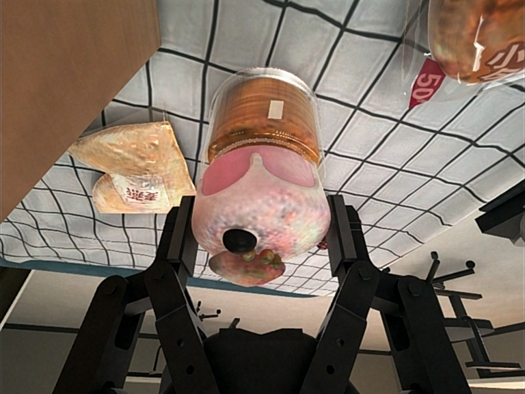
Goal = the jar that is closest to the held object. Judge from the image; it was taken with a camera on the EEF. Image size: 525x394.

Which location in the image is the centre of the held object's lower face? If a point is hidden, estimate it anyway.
(260, 183)

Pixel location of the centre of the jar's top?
(262, 180)

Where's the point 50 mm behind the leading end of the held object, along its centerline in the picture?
(267, 266)

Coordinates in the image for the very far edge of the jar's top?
(261, 214)

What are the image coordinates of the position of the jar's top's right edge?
(324, 182)

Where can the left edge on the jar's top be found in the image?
(200, 177)

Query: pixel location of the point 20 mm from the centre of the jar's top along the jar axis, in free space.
(261, 205)

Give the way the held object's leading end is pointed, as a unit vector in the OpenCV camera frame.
[-0.07, -0.80, 0.59]

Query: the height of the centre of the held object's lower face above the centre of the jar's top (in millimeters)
13.5 mm

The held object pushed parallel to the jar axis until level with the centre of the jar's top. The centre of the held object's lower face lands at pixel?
(261, 166)

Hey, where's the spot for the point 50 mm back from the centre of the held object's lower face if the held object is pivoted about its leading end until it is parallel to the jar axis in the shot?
(257, 265)

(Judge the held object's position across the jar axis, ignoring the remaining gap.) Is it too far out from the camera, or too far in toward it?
Too far in toward the camera, 12.7 mm.

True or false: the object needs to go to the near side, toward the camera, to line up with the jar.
False

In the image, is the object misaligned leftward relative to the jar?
Yes

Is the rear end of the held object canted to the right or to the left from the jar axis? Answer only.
Right

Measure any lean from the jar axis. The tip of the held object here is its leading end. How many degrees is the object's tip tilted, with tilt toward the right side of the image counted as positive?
-6°
